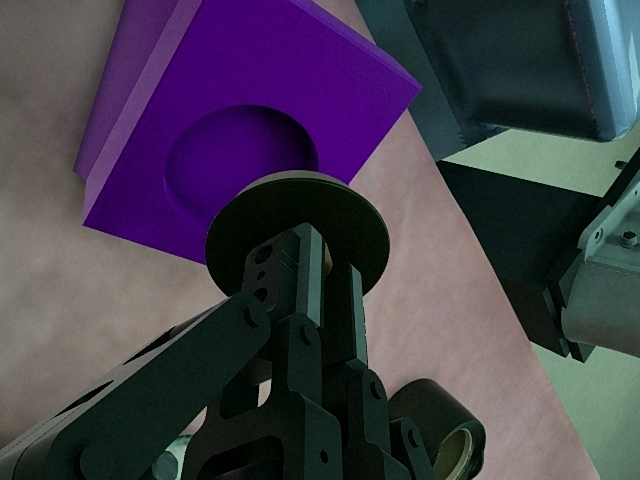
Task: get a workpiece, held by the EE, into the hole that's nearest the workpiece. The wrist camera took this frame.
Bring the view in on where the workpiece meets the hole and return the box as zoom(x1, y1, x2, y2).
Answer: zoom(70, 0, 450, 380)
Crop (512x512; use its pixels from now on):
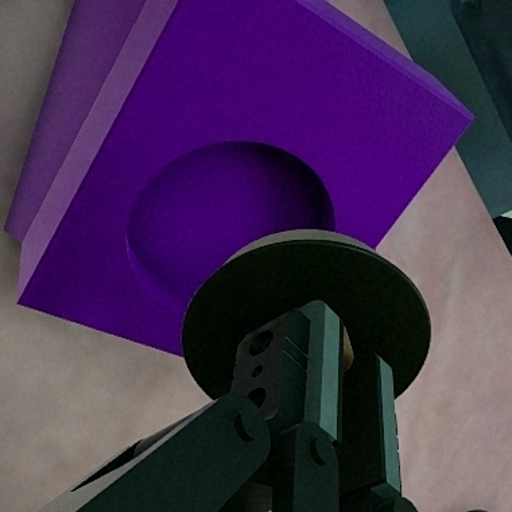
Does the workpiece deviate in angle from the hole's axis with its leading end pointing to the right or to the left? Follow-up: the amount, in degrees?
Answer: 12° right
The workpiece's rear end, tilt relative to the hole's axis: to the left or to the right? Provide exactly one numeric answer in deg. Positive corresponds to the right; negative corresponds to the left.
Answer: -12
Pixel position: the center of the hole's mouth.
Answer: [234, 238]
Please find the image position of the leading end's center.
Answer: [305, 310]
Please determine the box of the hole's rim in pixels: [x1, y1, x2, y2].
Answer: [125, 140, 334, 321]
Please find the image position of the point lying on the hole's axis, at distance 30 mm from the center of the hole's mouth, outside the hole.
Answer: [253, 299]
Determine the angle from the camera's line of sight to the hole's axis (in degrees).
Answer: 33
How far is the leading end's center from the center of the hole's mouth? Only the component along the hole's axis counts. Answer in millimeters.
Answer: 39 mm
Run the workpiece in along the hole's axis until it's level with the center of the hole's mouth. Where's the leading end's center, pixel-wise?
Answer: [274, 232]
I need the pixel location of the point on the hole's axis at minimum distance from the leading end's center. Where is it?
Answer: [260, 319]
